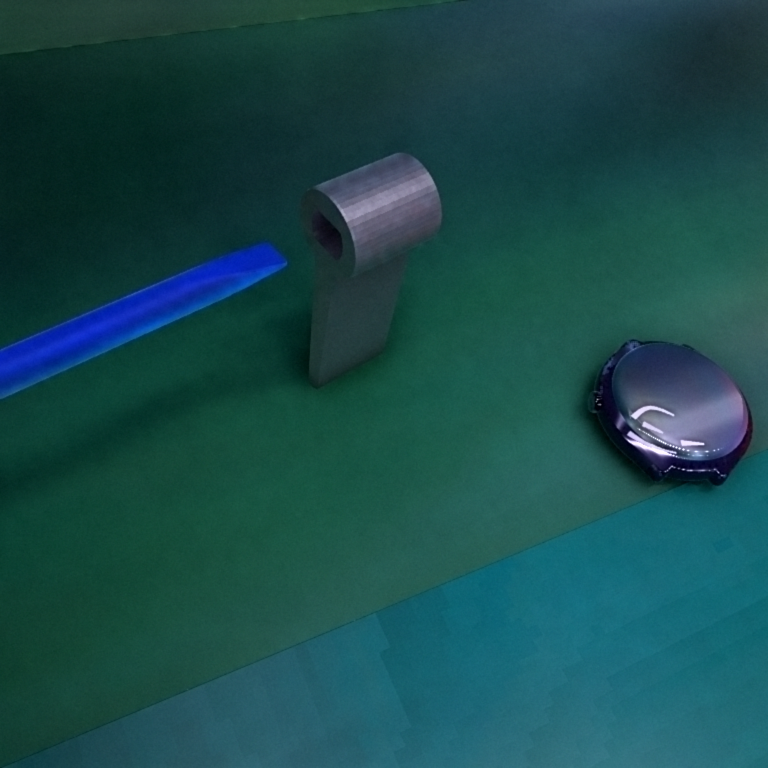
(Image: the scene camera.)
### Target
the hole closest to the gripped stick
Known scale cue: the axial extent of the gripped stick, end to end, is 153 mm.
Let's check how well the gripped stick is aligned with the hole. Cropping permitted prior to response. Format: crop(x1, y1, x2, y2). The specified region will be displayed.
crop(160, 140, 390, 370)
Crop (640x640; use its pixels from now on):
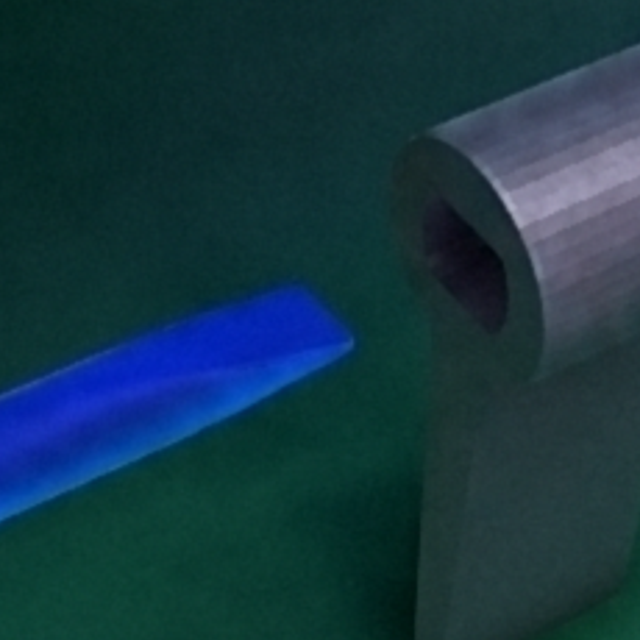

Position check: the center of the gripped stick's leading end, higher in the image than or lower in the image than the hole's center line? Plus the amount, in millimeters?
Higher, 0.7 mm

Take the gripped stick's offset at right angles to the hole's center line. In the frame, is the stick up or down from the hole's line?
It's up from the line in the frame.

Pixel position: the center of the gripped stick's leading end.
(328, 315)

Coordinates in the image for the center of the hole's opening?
(464, 265)

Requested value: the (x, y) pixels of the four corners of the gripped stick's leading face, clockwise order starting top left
(299, 280), (357, 338), (357, 349), (299, 292)

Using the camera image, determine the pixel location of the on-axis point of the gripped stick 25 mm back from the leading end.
(50, 436)

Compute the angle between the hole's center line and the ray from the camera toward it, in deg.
62°

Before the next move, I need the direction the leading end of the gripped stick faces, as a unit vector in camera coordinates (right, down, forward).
[0.78, -0.44, 0.45]

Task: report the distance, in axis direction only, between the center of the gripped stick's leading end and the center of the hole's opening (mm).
13.1 mm
